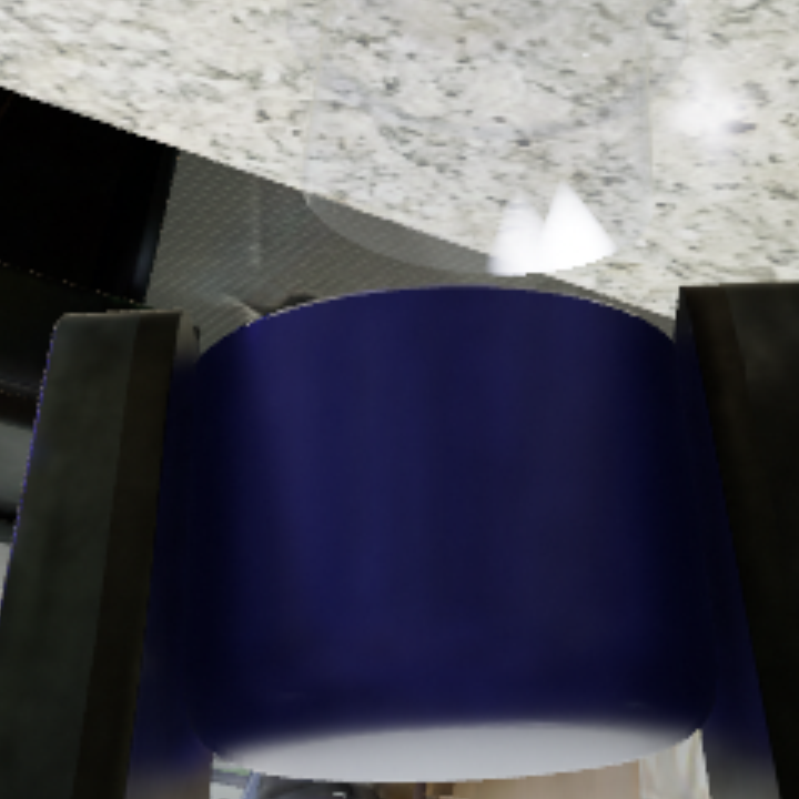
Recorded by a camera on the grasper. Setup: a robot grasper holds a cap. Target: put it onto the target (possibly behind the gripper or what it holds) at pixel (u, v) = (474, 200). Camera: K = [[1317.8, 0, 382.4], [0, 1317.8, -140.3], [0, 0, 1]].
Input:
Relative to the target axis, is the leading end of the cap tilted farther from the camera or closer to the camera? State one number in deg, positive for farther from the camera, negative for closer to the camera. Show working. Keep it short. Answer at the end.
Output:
If it were straight, the cap would be seen about 71° from end-on
It's seen about 71° from end-on
Its back end leans 71 - 71 = 0°
Answer: 0
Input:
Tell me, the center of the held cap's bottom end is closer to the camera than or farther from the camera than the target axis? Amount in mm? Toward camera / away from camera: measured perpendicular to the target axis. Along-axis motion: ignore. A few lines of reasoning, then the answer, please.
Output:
Leading end at (433, 379), target at (474, 200)
Gap along the axis ≈ 13.8 mm
Pushed straight on, it lands at (449, 182)
Its miss has a component of 16.2 px closer to the camera
Scale that way ≈ 6.51 px/mm
Offset = 16.2 / 6.51 = 2.5 mm
Answer: Closer, 2.5 mm
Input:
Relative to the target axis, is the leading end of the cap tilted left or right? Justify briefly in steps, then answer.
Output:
Leading end at (433, 379)
20 mm back along its center line: (454, 755)
If it were straight, that would be at (404, 752)
The difference has a component of 50.1 px right
At about 18.58 px/mm, that's 50.1 / 18.58 = 2.7 mm
Its back end leans asin(2.7 / 20) = 8° that way, so its leading end points left
Answer: Left
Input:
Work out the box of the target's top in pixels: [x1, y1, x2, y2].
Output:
[299, 109, 652, 275]
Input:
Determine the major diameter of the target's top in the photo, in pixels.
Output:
354 px
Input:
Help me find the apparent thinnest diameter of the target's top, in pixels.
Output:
163 px
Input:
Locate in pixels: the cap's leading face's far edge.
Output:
(430, 454)
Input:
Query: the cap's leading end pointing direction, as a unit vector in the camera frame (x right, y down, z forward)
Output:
[-0.03, -0.76, 0.65]
